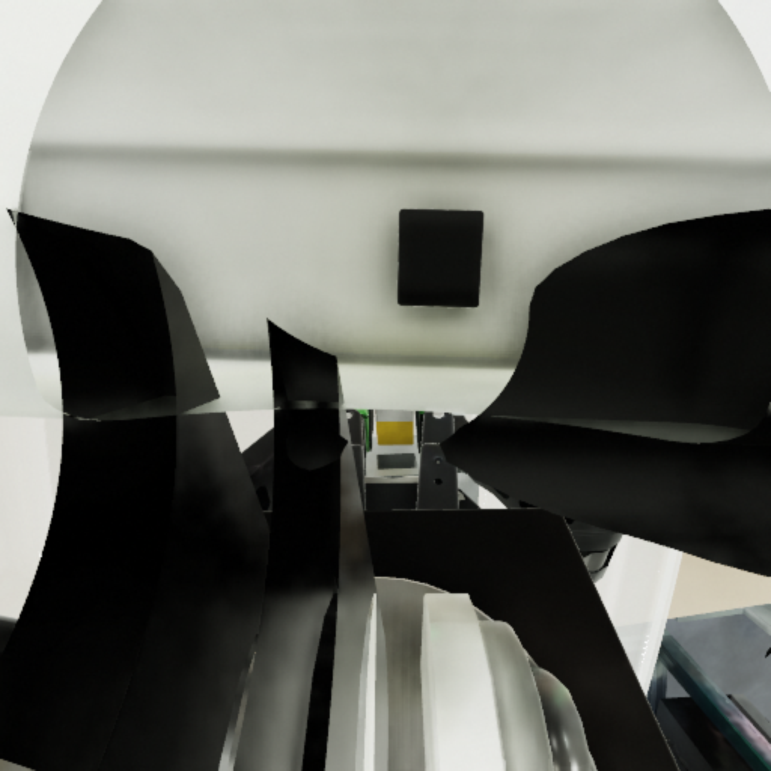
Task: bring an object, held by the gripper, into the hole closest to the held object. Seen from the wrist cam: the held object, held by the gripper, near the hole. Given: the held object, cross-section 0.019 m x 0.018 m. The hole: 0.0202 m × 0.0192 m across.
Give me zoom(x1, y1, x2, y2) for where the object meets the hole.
zoom(310, 360, 470, 520)
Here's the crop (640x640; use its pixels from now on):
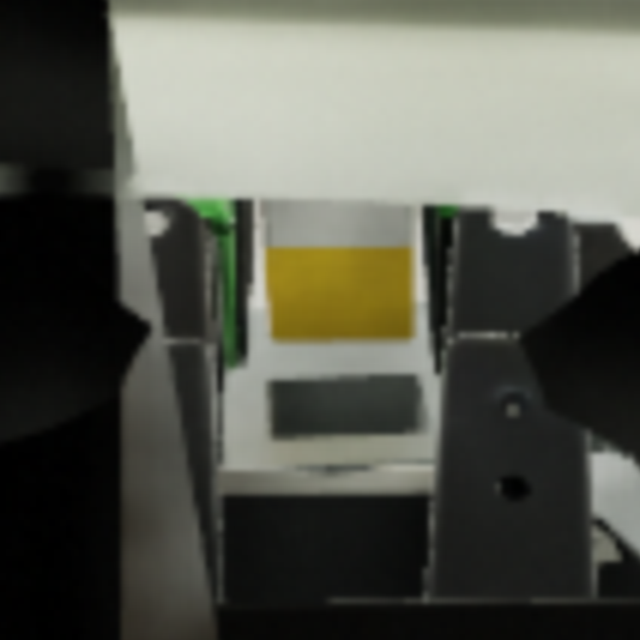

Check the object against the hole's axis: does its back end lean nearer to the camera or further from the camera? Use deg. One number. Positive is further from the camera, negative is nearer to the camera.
5

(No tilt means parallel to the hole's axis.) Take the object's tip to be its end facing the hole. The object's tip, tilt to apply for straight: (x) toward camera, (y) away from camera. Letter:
y

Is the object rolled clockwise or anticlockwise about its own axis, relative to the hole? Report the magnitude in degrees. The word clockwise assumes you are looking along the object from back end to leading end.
clockwise, 5°

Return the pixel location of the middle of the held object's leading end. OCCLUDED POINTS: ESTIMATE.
[342, 341]

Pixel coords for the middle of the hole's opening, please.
[346, 404]

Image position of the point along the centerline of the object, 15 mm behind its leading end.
[340, 228]

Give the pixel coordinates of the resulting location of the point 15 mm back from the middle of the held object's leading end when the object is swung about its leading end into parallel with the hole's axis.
[339, 231]

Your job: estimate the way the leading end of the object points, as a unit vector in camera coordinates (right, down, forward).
[0.02, 0.99, 0.12]

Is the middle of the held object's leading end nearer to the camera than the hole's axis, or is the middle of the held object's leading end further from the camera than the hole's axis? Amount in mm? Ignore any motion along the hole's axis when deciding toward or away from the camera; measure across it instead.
further, 5.8 mm

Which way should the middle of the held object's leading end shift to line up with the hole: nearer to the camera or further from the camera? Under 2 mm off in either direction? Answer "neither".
nearer

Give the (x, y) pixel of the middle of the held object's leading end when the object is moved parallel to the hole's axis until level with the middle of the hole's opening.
[343, 387]

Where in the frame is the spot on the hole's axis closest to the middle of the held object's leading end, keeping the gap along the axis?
[345, 357]

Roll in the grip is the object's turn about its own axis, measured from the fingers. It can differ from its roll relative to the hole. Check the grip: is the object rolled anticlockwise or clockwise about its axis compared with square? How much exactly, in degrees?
clockwise, 1°
